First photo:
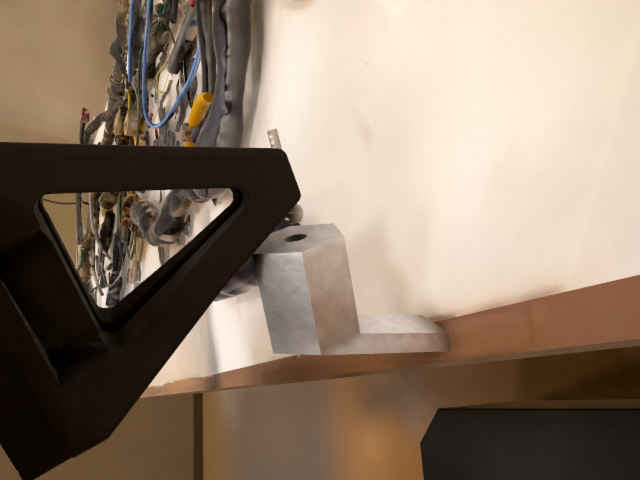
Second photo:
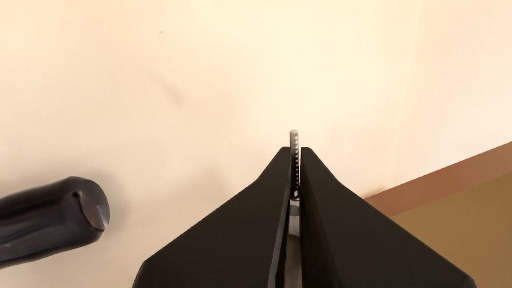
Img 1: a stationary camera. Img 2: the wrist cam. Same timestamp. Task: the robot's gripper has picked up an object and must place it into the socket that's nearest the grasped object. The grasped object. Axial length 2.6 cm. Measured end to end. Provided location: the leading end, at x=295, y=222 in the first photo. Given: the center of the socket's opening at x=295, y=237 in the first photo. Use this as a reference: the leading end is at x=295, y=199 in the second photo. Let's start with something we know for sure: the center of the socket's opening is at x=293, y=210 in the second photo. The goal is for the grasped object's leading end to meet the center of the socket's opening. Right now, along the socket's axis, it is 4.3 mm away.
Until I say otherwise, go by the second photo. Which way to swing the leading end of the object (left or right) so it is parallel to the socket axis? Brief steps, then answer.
Leading end at x=295, y=199
20 mm back along its center line: x=295, y=147
If it were straight, that would be at x=301, y=147
The difference has a component of 5.8 px left
At about 3.13 px/mm, that's 5.8 / 3.13 = 1.9 mm
Its tail end leans asin(1.9 / 20) = 5° that way, so its leading end points right
Final answer: Left
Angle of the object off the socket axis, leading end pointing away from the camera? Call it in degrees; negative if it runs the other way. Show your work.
If it were straight, the object would be seen about 56° from end-on
It's seen about 54° from end-on
Its tail end leans 56 - 54 = 2° towards the camera, so its leading end points away from the camera
Final answer: 2
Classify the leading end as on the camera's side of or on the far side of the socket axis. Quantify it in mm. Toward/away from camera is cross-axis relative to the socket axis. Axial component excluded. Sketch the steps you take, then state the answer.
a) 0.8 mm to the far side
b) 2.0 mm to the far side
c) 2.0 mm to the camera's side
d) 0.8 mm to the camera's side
The second photo: leading end at x=295, y=199, socket at x=293, y=210
The first photo: leading end at x=295, y=222, socket at x=295, y=237
Let g be the gap along the axis, d the offset away from the second photo's camera, and s the offset to the right in the second photo
s ≈ 0.2 mm
In the second photo it looks 3.9 mm out along the axis: 0.81 g + 0.59 d = 3.9
In the first photo it looks 0.8 mm across the axis (right is positive): 0.96 d + 0.28 s = 0.8
Solving: g = 4.3 mm, d = 0.8 mm
Final answer: a
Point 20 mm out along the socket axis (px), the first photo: x=281, y=167
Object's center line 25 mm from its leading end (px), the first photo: x=273, y=133
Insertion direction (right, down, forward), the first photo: [0.17, 0.94, 0.28]
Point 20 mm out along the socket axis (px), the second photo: x=298, y=160
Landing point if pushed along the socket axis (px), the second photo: x=293, y=209
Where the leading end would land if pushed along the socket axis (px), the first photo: x=298, y=237
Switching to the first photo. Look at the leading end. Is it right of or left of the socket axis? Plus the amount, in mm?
Right, 0.8 mm
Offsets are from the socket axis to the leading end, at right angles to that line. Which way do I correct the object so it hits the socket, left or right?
left
